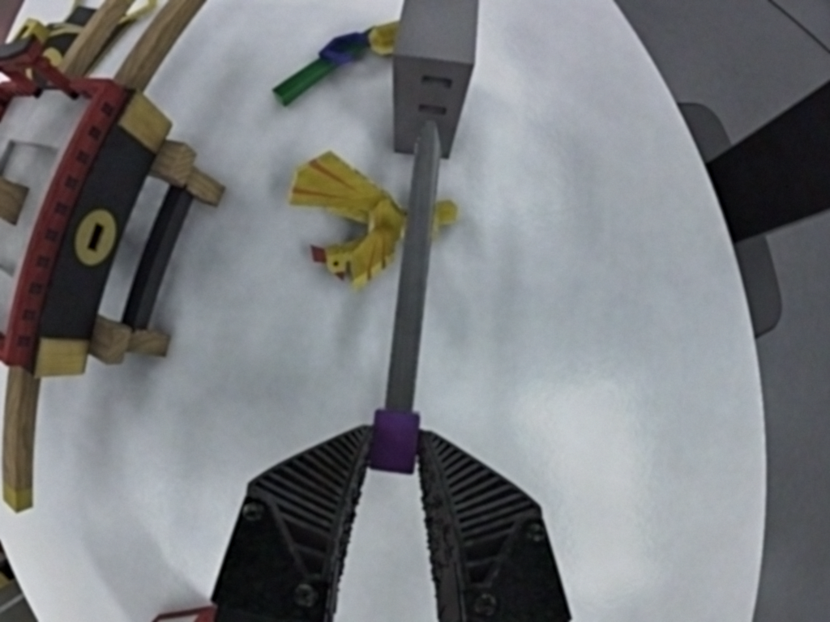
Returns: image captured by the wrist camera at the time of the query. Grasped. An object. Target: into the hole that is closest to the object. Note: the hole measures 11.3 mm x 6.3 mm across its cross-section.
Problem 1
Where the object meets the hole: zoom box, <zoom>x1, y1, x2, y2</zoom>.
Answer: <zoom>360, 90, 480, 210</zoom>
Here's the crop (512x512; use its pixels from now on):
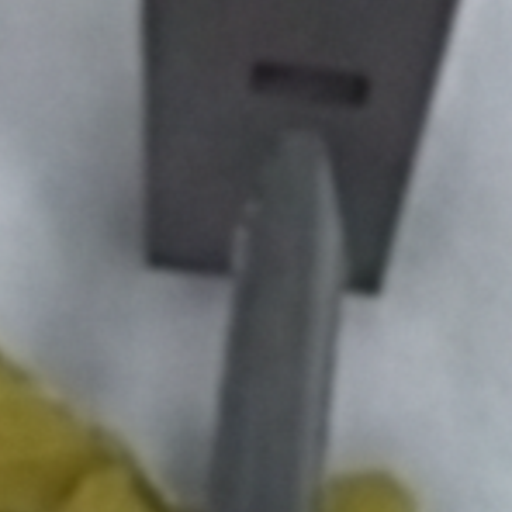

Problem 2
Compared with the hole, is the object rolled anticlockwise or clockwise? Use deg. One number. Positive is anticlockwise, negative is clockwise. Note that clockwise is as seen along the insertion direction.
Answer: 5

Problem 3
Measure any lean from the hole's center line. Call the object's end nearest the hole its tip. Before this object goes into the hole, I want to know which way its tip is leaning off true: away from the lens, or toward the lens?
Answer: Away from the lens

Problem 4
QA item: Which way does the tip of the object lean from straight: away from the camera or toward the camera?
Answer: The tip leans 3° away from the camera.

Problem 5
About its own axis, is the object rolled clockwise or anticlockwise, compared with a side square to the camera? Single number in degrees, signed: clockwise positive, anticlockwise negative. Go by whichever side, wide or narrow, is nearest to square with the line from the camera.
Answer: -4

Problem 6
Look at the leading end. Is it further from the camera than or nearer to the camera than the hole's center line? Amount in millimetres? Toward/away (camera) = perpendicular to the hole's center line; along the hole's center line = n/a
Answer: further, 3.9 mm

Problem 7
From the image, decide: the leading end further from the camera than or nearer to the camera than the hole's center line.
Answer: further

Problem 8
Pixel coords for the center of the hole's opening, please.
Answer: (309, 84)

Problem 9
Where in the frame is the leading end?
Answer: (305, 140)

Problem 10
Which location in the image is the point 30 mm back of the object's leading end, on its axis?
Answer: (274, 409)

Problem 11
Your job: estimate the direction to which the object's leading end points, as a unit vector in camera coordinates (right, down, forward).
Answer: [0.11, -0.98, 0.13]

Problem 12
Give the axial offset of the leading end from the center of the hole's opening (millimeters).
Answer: 4.1 mm

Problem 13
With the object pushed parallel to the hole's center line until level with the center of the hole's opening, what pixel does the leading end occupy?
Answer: (310, 107)
